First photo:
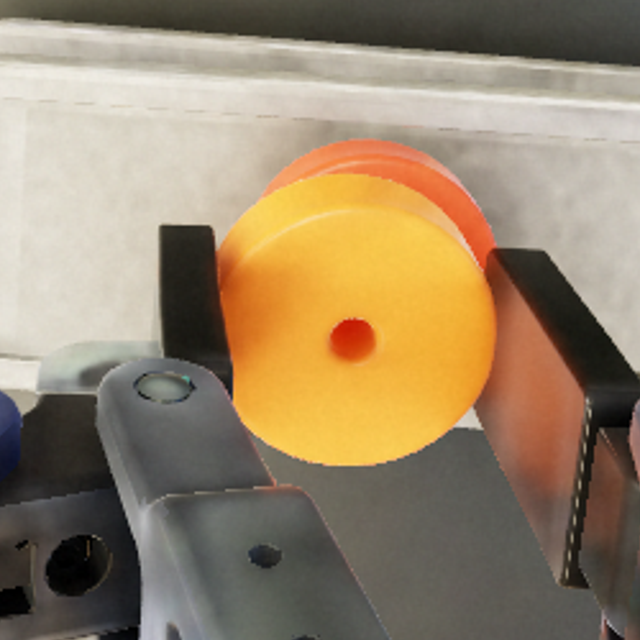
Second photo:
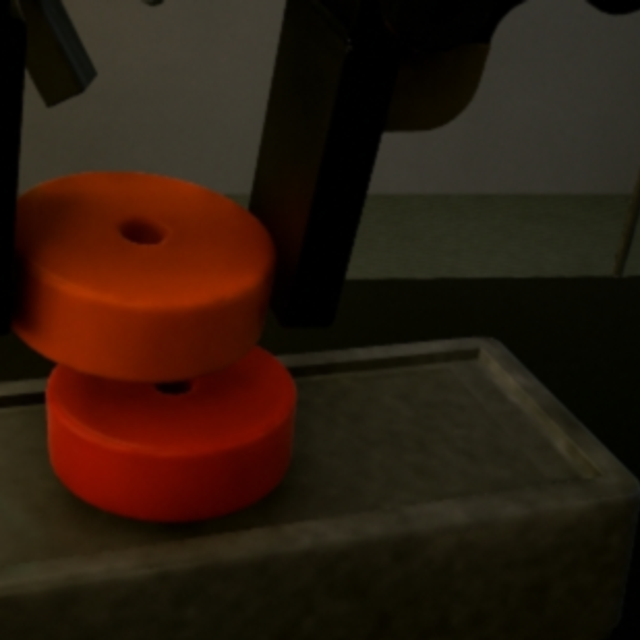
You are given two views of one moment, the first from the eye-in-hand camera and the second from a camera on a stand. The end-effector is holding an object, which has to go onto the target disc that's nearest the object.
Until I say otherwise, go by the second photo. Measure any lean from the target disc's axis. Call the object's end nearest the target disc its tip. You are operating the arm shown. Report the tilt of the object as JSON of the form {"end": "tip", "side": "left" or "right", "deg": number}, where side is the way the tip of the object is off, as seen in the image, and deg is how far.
{"end": "tip", "side": "left", "deg": 6}
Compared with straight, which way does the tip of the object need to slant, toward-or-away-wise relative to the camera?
Toward the camera
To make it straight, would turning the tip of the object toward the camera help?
Yes
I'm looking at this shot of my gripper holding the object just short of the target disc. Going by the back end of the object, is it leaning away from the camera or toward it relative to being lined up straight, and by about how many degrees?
Toward the camera, 6°
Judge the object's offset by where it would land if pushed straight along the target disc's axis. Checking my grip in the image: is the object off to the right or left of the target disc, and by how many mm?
Left, 5.1 mm
